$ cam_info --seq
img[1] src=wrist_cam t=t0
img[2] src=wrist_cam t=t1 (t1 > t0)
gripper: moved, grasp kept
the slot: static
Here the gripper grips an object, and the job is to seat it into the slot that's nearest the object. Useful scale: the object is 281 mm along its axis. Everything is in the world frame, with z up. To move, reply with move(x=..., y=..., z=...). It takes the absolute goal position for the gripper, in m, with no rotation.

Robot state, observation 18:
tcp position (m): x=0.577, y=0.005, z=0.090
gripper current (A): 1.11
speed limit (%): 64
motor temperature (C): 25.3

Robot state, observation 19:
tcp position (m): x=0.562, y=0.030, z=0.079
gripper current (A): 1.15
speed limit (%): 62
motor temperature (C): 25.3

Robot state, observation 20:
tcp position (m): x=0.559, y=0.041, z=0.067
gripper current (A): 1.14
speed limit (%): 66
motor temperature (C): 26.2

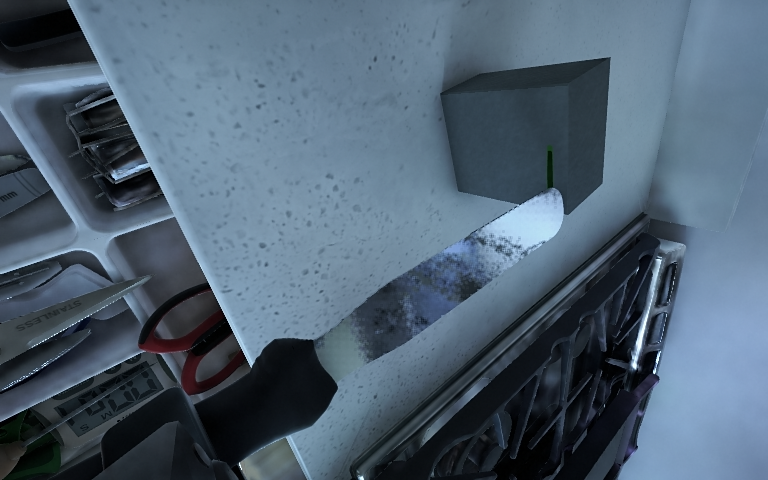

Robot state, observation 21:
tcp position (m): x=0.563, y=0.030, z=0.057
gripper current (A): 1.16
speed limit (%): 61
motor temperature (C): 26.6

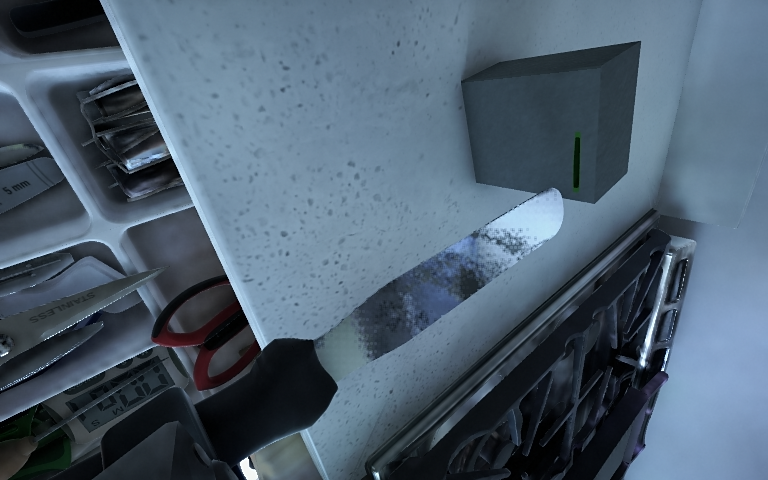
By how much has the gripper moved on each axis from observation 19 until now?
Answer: x=0.001, y=0.000, z=-0.022

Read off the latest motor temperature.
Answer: 26.6 C

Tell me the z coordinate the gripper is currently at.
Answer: 0.057 m
